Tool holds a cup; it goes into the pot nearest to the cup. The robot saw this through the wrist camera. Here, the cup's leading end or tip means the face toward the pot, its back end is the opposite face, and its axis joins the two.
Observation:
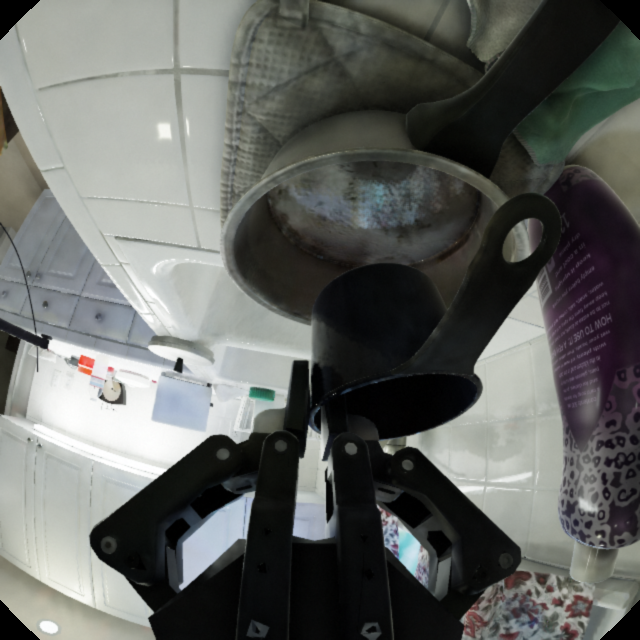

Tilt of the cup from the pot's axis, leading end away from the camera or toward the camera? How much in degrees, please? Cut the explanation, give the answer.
away, 16°
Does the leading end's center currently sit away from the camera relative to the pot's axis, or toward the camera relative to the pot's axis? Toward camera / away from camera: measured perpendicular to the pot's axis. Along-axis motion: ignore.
away
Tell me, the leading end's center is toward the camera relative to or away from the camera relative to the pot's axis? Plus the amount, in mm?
away, 10 mm
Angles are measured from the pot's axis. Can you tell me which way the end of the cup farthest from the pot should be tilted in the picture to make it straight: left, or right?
Left
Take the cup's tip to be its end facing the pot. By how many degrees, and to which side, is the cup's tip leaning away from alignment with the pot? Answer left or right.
11 degrees, left
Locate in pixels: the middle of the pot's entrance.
(376, 279)
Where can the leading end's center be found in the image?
(376, 309)
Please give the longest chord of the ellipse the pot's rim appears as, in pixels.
289 px
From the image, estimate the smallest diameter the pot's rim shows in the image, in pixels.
172 px
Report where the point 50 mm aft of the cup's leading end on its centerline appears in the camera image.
(393, 392)
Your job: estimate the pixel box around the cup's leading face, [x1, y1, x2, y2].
[313, 260, 435, 345]
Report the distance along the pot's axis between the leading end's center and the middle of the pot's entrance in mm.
13 mm
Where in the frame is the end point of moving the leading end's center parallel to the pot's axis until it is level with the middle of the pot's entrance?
(376, 289)
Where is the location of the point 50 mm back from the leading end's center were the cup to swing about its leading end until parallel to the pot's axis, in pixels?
(372, 402)
